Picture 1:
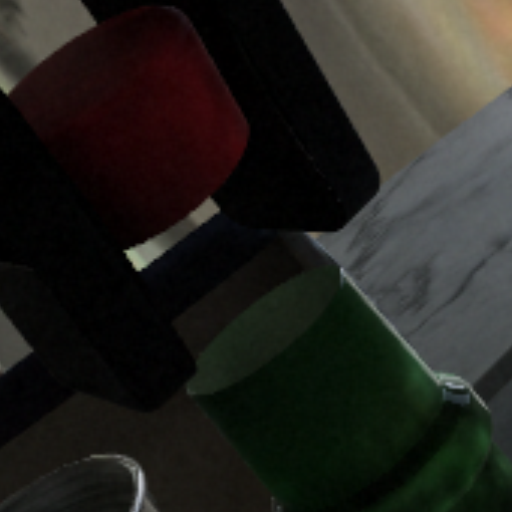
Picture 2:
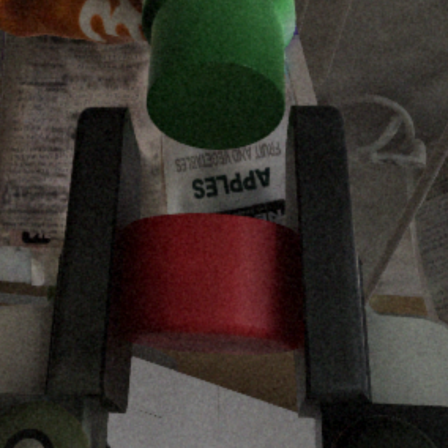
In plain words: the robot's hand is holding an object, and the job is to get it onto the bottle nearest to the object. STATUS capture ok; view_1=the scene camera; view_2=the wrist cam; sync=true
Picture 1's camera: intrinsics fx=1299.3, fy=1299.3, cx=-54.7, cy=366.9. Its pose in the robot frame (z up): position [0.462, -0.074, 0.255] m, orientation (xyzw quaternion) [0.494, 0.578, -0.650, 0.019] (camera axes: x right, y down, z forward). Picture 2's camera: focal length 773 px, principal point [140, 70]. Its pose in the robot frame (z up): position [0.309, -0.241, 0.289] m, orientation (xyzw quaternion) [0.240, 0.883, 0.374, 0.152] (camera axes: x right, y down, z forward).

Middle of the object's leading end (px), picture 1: [146, 183]
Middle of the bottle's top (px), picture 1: [261, 329]
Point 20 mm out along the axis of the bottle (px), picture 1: [143, 191]
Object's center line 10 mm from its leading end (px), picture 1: [96, 108]
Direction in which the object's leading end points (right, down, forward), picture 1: [0.57, 0.70, 0.43]
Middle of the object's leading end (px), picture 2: [210, 236]
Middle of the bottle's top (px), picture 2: [214, 108]
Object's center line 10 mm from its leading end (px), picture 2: [208, 311]
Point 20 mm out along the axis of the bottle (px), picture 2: [211, 222]
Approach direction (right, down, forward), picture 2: [0.09, -0.73, 0.67]
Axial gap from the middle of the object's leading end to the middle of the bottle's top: 20.8 mm
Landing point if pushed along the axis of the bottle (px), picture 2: [213, 118]
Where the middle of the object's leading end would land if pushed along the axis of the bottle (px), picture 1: [270, 330]

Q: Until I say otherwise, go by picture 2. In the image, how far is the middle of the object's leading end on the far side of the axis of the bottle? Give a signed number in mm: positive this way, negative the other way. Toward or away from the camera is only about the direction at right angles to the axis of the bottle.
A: 2.3

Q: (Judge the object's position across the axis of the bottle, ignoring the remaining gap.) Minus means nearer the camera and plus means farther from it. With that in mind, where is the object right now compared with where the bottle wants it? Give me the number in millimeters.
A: +2.3 mm

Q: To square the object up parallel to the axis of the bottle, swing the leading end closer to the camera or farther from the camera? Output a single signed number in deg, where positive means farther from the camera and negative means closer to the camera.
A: 17

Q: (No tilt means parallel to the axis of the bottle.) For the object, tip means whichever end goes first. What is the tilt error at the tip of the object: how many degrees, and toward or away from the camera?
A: 17° toward the camera

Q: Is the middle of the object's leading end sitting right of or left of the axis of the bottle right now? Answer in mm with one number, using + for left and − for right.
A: 0.1
